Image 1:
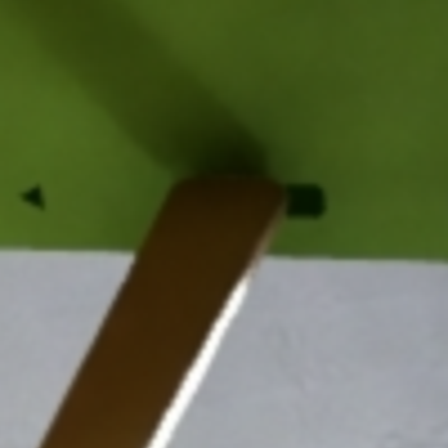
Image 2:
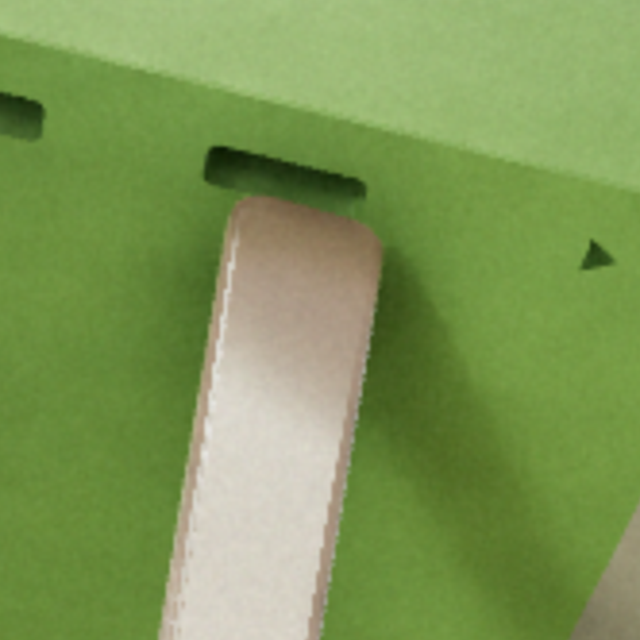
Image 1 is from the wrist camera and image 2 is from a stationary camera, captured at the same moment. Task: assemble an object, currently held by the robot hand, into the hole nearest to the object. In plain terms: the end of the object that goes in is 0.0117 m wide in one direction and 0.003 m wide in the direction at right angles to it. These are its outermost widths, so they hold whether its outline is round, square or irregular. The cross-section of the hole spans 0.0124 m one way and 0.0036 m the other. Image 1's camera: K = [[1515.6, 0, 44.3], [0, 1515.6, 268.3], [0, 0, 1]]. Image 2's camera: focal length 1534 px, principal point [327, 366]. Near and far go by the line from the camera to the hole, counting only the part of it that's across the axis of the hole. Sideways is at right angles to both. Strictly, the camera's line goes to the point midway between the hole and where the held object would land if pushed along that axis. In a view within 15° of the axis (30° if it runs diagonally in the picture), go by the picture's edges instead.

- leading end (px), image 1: [234, 187]
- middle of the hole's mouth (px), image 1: [263, 200]
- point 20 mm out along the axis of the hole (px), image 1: [211, 298]
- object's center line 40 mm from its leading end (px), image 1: [113, 419]
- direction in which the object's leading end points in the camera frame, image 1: [0.33, -0.49, 0.80]
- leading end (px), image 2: [308, 220]
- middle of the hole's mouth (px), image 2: [284, 182]
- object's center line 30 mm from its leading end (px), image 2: [264, 484]
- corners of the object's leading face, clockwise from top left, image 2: [243, 184], [382, 223], [371, 254], [234, 217]
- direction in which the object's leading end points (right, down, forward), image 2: [0.08, -0.60, 0.79]
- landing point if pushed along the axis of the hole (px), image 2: [309, 211]
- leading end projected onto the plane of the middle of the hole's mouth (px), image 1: [237, 181]

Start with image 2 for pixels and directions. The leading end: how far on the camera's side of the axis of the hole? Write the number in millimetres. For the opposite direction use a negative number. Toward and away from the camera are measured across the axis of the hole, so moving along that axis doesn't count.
-2.2

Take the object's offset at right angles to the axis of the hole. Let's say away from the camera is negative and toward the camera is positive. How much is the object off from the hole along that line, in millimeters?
-2.2 mm

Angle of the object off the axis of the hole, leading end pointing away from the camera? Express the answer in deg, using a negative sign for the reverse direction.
2

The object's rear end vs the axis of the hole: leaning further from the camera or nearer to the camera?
nearer

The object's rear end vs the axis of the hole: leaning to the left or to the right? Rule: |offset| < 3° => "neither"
neither

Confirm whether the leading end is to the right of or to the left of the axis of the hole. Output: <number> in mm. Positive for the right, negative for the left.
2.2

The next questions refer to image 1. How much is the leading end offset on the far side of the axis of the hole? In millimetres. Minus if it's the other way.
-0.5

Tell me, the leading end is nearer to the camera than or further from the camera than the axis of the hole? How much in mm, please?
nearer, 0.5 mm

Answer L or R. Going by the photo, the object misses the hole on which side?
L

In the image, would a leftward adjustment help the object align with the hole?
No
